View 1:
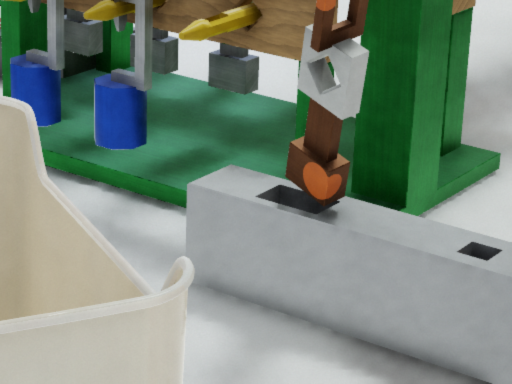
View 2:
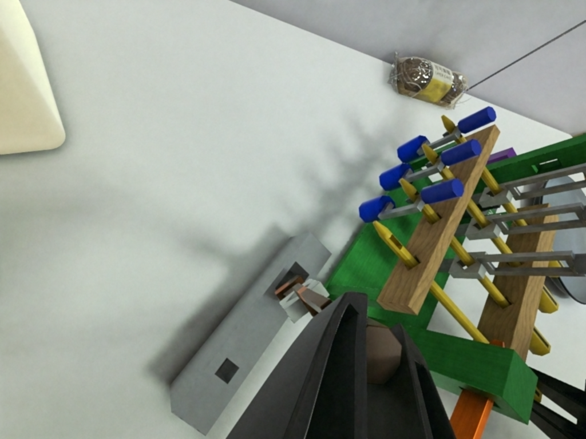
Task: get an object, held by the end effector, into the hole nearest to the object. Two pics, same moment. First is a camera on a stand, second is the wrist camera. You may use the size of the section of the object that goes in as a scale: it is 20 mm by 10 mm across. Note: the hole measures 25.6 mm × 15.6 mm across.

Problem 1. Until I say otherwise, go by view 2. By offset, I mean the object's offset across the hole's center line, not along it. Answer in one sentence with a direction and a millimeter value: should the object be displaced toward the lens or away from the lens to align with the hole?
It should be displaced 5 mm away from the lens.
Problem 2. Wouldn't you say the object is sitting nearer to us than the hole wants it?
Yes
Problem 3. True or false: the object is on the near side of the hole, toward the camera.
True
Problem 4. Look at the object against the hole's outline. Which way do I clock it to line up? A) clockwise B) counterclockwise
B
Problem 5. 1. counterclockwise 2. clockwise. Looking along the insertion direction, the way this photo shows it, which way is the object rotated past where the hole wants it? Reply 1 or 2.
2
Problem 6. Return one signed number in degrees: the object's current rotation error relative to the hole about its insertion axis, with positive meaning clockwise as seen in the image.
13
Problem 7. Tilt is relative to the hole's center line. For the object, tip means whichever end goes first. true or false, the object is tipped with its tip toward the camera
false
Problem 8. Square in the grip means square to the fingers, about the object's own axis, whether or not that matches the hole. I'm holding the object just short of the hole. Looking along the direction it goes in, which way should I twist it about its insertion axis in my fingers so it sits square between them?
Counterclockwise
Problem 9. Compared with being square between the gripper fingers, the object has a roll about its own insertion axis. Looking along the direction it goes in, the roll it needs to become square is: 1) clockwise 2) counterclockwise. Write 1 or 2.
2
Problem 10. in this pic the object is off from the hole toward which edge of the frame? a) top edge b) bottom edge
b
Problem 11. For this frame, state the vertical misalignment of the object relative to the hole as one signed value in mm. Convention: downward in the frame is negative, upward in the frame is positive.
-6 mm
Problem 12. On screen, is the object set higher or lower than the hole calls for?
lower
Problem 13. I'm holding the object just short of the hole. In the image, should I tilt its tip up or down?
Down
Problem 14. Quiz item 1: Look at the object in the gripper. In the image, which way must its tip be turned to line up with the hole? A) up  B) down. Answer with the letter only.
B
